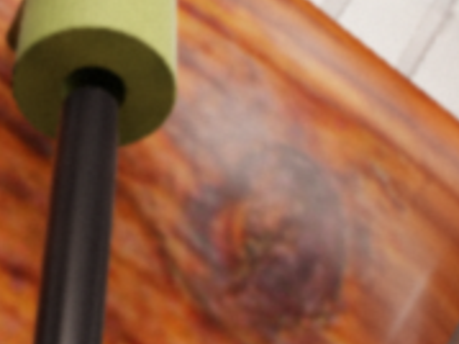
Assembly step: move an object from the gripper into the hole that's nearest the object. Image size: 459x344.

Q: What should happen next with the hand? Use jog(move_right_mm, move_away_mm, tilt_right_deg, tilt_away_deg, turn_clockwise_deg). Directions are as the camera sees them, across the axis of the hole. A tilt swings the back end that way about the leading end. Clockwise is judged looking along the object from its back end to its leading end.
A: jog(0.7, 2.9, 0, 1, 0)
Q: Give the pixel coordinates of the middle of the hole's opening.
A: (93, 91)
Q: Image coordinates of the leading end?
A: (90, 103)
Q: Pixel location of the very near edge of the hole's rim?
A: (96, 66)
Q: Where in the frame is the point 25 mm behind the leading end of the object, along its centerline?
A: (85, 162)
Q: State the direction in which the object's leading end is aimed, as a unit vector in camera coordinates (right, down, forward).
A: [0.09, -0.81, 0.58]
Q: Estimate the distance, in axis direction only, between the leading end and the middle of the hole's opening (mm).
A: 8.9
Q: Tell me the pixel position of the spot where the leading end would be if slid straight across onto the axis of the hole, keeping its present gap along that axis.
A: (92, 111)
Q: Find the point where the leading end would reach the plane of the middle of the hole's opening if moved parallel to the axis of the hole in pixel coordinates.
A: (92, 83)
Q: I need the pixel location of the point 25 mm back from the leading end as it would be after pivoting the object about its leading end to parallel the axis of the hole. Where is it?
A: (85, 163)
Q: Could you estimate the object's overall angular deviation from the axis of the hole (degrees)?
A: 1.1
